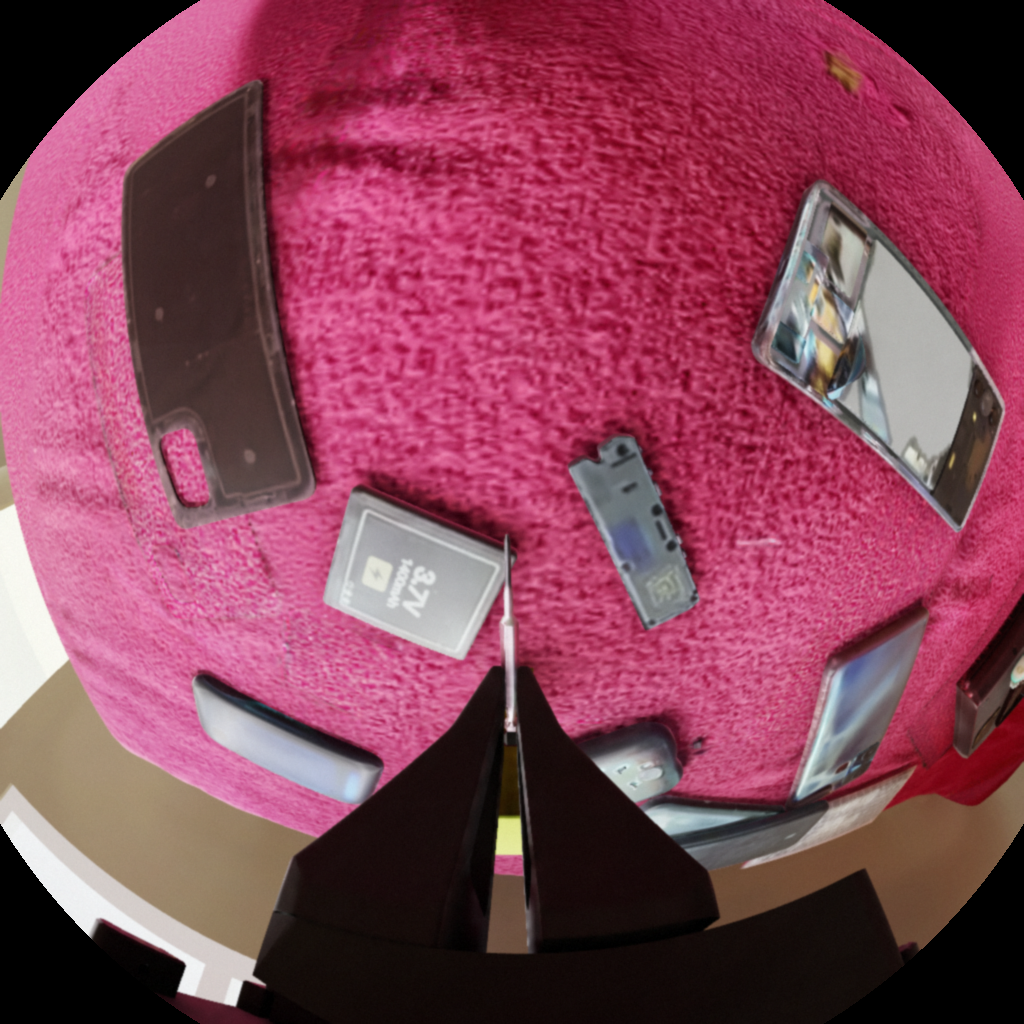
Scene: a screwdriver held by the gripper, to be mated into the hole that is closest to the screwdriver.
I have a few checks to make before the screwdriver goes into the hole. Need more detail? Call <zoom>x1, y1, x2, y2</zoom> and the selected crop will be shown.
<zoom>450, 640, 580, 770</zoom>
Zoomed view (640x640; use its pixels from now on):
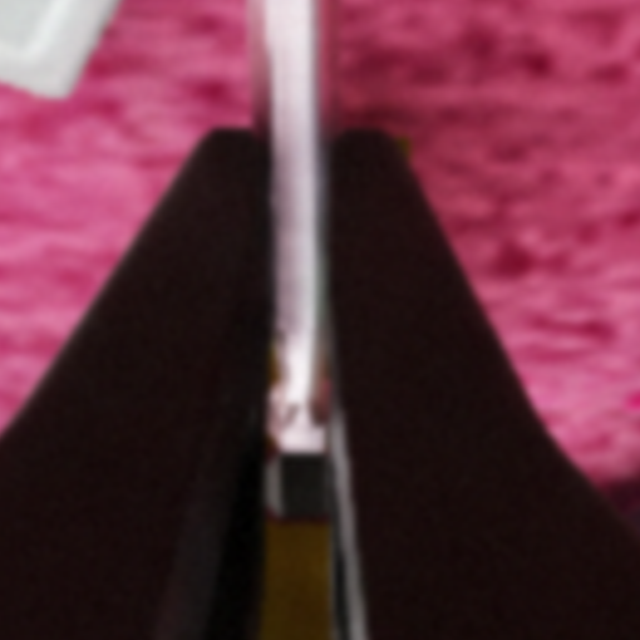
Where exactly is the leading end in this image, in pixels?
(304, 431)
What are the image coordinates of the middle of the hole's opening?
(301, 484)
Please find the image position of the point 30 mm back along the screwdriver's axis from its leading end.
(292, 60)
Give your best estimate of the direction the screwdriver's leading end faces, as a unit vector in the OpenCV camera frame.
[0.02, 0.93, 0.36]
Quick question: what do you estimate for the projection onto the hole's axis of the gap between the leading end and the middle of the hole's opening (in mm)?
8.6 mm
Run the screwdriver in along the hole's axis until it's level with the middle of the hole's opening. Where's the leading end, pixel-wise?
(307, 515)
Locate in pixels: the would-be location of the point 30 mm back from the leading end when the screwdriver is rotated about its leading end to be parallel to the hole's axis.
(290, 58)
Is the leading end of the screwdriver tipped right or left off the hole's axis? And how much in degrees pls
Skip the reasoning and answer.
0 deg
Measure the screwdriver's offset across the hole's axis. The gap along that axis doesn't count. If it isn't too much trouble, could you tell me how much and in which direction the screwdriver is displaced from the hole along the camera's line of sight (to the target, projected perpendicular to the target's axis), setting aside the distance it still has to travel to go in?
2.6 mm toward the camera
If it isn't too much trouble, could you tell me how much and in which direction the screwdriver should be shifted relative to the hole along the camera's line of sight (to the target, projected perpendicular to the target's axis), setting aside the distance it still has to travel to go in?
2.6 mm away from the camera
